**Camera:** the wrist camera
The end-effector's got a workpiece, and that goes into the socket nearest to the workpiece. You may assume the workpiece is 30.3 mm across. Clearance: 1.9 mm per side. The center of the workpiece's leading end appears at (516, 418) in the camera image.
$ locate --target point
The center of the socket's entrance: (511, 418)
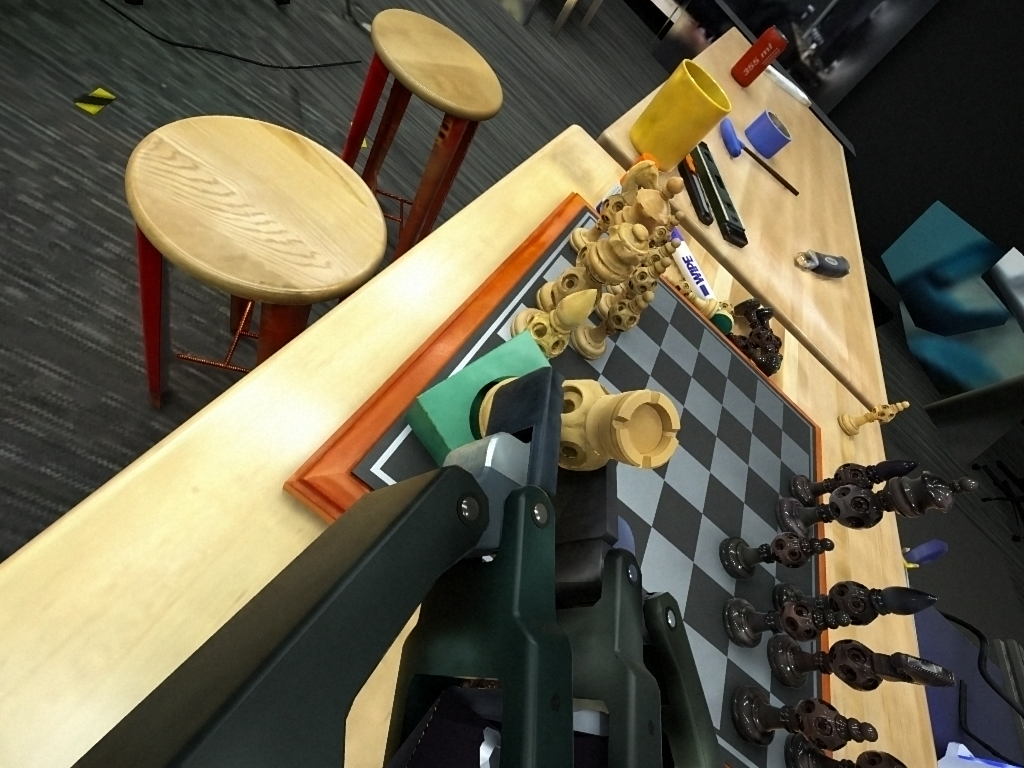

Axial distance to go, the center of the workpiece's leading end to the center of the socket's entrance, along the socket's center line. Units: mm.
Unclear when looking along the axis: about 5 to 23 mm. A side view would help.
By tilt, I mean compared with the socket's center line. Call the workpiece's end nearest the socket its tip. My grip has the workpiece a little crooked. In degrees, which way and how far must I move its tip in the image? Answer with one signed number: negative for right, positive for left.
-12°
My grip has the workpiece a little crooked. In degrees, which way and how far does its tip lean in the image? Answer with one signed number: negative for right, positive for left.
12°
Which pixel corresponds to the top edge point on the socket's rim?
(511, 375)
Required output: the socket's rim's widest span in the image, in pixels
85
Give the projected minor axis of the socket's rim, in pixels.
83
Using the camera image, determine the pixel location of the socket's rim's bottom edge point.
(511, 461)
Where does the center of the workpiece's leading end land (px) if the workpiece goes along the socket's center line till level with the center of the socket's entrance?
(509, 417)
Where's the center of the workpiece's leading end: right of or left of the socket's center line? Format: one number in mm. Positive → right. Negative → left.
-0.9
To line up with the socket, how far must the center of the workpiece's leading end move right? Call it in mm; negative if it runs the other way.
0.9
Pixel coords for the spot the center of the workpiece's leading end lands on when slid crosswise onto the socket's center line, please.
(518, 418)
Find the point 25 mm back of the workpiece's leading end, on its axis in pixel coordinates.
(546, 420)
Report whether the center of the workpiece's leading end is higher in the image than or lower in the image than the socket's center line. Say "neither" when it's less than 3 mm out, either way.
neither
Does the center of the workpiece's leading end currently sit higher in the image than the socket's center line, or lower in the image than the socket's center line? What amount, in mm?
0.2 mm higher
